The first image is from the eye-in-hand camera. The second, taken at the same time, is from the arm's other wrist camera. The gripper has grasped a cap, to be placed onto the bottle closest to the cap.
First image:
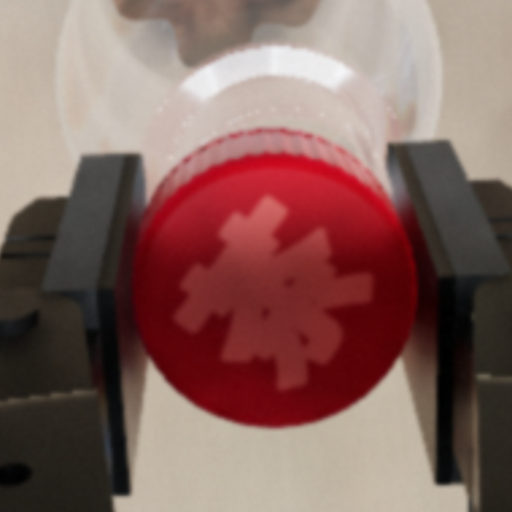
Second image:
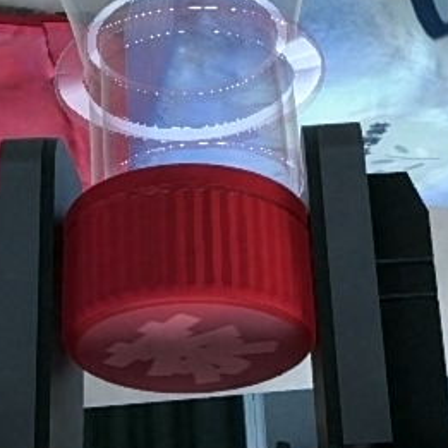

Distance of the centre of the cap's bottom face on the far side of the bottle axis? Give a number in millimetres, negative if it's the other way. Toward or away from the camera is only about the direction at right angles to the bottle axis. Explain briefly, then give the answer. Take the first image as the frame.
The first image: leading end at (269, 256), bottle at (283, 212)
The second image: leading end at (187, 227), bottle at (199, 193)
Let g be the gap along the axis, d the offset away from the first image's camera, and s the offset to the right in the first image
s ≈ -2.5 mm
In the first image it looks 4.3 mm out along the axis: 0.32 g + 0.95 d + 0.02 s = 4.3
In the second image it looks 4.0 mm out along the axis: 0.9 g + 0.43 d - 0.08 s = 4.0
Solving: g = 2.4 mm, d = 3.8 mm
Answer: 3.8
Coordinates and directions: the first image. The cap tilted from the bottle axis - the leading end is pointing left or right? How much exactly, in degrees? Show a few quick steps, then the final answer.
Leading end at (269, 256)
10 mm back along its center line: (271, 281)
If it were straight, that would be at (275, 289)
The difference has a component of 2.1 px left
At about 9.64 px/mm, that's 2.1 / 9.64 = 0.2 mm
Its back end leans asin(0.2 / 10) = 1° that way, so its leading end points right
Answer: 1 degree right
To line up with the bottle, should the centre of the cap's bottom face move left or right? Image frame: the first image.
Right
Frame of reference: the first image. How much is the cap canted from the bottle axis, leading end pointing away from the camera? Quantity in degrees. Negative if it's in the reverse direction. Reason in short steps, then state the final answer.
Leading end at (269, 256)
10 mm back along its center line: (271, 281)
If it were straight, that would be at (275, 289)
The difference has a component of 8.7 px closer to the camera
At about 9.01 px/mm, that's 8.7 / 9.01 = 1.0 mm
Its back end leans asin(1.0 / 10) = 6° that way, so its leading end points farther from the camera
Answer: 6
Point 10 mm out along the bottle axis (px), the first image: (290, 242)
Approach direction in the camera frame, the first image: [-0.03, -0.28, 0.96]
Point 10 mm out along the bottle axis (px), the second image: (204, 273)
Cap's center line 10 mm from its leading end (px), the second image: (188, 303)
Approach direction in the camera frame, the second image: [-0.07, -0.92, 0.39]
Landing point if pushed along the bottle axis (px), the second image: (186, 210)
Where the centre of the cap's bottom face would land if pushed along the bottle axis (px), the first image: (268, 249)
